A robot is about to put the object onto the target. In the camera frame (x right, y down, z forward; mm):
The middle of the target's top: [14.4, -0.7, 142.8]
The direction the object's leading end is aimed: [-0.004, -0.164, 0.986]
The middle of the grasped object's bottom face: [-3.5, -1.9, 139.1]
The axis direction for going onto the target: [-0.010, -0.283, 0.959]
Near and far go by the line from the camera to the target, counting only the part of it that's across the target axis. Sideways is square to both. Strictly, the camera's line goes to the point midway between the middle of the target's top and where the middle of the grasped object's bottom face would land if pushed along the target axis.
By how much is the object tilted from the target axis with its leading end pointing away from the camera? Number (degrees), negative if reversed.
7
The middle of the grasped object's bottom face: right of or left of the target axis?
Left
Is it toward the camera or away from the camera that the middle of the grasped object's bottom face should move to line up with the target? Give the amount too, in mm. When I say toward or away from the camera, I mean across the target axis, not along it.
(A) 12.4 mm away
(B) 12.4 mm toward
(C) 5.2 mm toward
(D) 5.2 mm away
D
